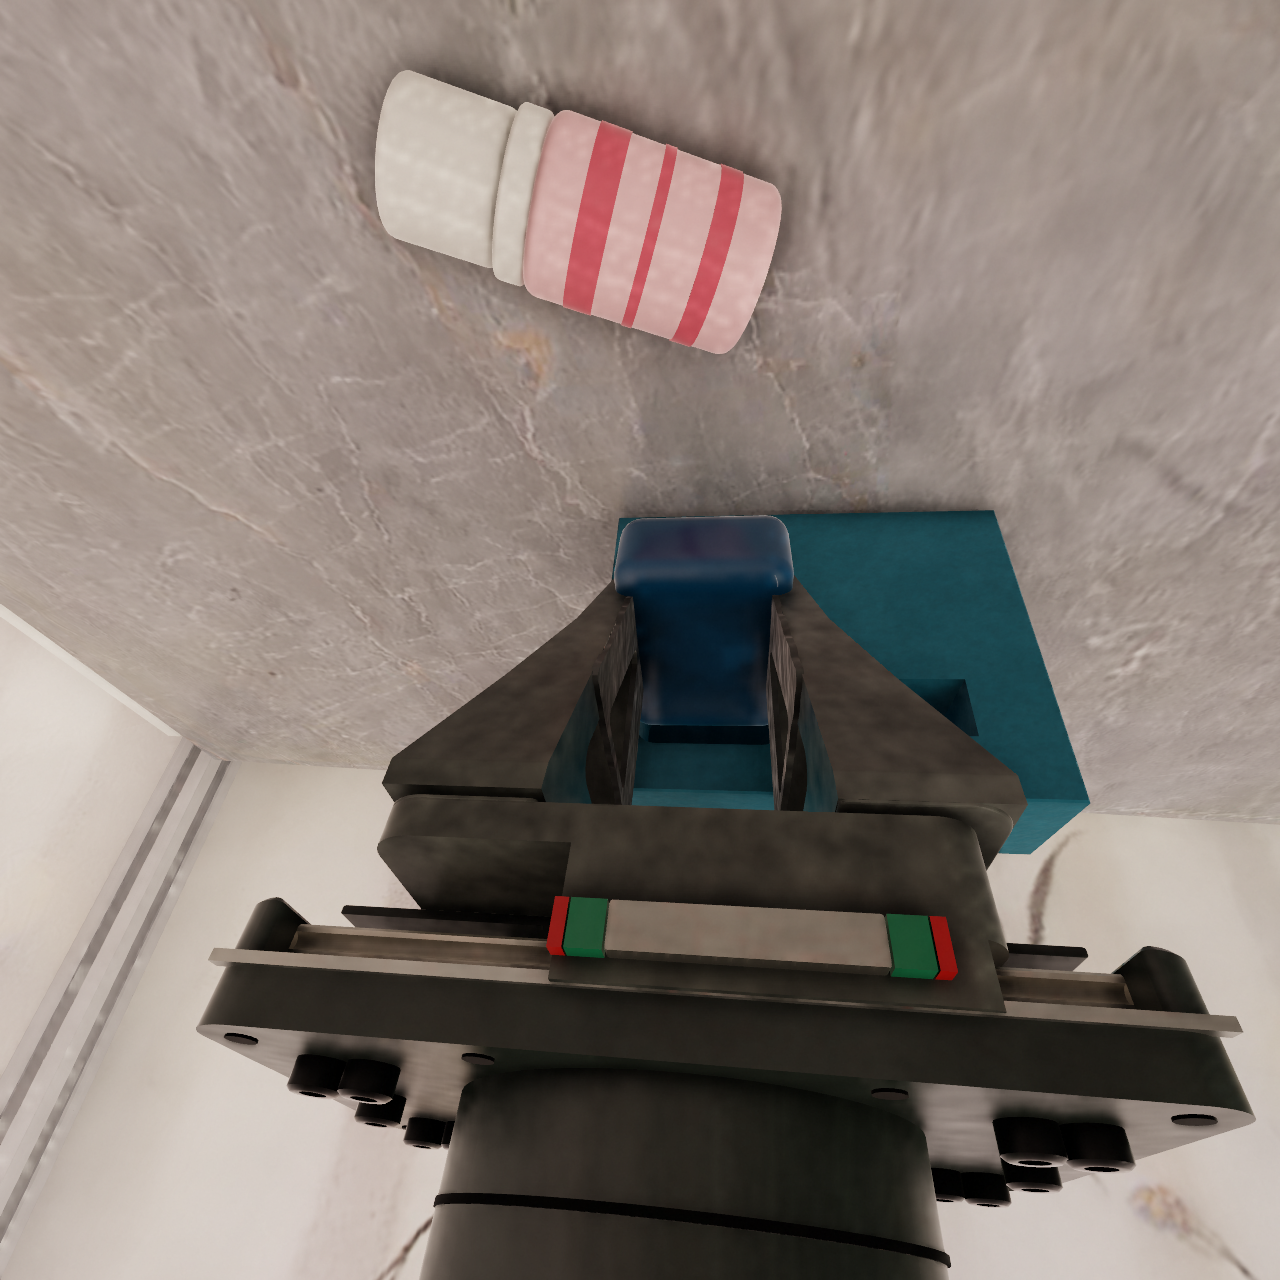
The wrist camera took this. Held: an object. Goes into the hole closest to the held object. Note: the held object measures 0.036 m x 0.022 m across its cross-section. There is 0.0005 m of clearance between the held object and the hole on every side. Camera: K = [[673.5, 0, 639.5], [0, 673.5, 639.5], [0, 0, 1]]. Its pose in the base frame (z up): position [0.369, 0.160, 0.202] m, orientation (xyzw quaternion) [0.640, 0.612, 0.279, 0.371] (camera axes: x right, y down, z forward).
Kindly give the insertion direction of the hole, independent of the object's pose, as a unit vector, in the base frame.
[1.00, 0.00, 0.00]
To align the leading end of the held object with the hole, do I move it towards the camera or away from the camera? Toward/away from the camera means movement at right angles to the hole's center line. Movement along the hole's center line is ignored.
away
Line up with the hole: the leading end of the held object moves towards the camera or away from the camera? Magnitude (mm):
away, 2 mm
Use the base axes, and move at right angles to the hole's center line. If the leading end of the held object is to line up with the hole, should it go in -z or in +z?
-z
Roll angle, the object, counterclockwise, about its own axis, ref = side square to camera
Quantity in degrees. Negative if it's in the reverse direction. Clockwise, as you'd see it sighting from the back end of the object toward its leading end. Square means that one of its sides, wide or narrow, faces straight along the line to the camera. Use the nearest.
-1
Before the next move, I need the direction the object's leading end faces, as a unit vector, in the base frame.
[0.98, 0.01, 0.19]
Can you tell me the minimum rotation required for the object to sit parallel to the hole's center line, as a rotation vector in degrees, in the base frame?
[0, 11, 0]
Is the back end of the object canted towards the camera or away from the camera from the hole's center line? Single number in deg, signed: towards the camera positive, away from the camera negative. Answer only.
-11
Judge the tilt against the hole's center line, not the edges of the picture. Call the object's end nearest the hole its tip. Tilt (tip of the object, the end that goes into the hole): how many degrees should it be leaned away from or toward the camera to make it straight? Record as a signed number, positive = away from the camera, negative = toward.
11°
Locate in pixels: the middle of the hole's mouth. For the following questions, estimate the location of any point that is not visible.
(708, 703)
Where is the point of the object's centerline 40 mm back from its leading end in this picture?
(703, 575)
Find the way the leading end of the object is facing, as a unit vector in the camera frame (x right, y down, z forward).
[0.08, 0.72, 0.69]
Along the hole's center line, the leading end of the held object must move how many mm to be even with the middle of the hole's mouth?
5 mm
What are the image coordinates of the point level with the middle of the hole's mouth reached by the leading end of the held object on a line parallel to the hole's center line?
(706, 709)
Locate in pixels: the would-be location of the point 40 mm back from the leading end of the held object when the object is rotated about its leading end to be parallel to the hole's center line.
(703, 601)
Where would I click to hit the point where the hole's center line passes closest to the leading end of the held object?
(707, 694)
